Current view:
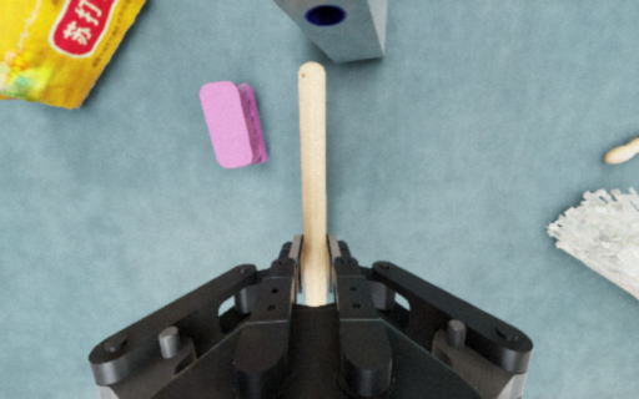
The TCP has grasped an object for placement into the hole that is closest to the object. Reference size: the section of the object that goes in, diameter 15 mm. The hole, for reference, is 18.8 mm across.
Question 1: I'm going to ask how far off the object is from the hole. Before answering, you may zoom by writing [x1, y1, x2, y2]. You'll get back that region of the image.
[210, 0, 440, 230]
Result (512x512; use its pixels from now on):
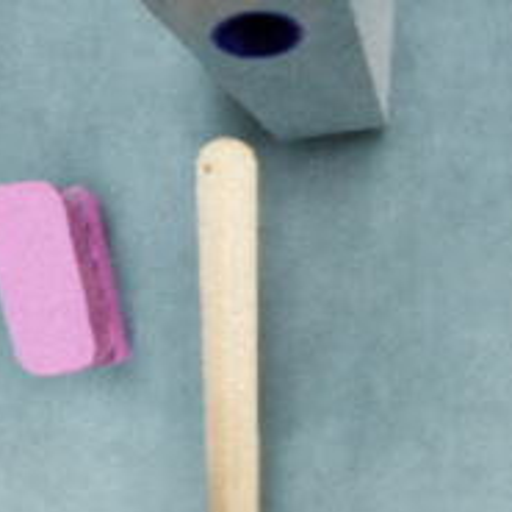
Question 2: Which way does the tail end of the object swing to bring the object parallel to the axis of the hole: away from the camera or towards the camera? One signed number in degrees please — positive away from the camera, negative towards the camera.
0
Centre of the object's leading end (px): (226, 141)
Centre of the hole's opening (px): (257, 36)
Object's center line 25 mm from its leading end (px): (228, 249)
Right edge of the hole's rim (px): (297, 36)
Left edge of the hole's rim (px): (216, 37)
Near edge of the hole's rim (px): (258, 13)
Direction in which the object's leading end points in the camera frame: [-0.01, -0.96, -0.27]
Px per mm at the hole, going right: 4.3
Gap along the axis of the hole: 20.6 mm
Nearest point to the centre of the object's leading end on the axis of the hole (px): (257, 138)
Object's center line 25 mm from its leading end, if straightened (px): (228, 249)
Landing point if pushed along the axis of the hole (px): (223, 42)
